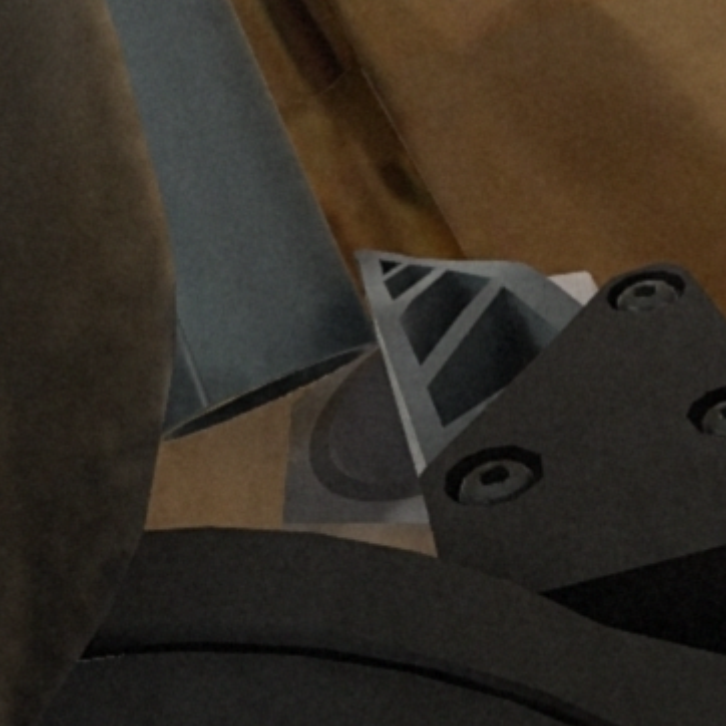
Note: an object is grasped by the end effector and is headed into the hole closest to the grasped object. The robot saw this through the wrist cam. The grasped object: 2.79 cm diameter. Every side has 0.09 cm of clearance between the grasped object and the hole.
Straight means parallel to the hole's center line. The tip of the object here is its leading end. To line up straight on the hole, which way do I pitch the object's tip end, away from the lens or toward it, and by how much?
Away from the lens, 31°
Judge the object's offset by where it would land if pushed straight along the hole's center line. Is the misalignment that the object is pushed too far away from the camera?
No
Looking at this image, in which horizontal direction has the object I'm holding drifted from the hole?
To the left.
